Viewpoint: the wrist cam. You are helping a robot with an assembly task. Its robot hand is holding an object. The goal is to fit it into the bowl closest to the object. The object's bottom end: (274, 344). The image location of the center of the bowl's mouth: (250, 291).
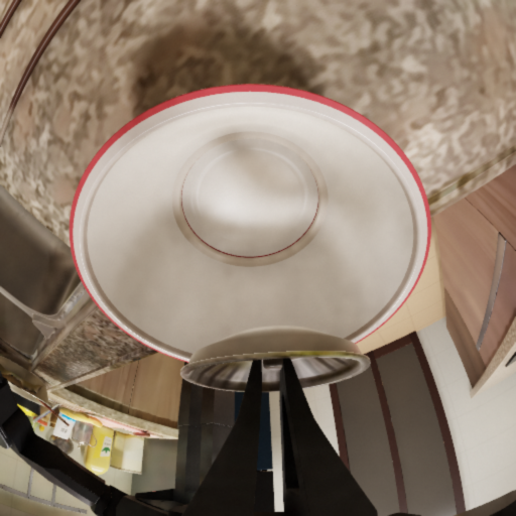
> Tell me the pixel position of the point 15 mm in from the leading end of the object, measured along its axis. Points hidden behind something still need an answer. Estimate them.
(275, 374)
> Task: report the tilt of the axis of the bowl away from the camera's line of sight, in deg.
50°
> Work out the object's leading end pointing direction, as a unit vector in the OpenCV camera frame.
[-0.02, -0.79, 0.61]
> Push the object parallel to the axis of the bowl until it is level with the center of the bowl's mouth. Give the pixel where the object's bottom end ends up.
(272, 325)
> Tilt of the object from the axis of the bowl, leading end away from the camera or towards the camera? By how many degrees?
Towards, 10°
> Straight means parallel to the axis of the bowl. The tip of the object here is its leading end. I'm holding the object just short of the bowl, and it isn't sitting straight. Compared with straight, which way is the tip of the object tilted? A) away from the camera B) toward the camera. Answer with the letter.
B
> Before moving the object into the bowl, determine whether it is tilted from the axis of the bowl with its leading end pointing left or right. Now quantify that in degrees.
Right, 1°
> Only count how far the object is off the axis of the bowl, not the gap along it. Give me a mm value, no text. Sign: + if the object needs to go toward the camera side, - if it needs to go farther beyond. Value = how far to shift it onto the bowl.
26.6
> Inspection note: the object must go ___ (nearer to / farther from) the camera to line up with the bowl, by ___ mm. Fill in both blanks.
Nearer to, 26.6 mm
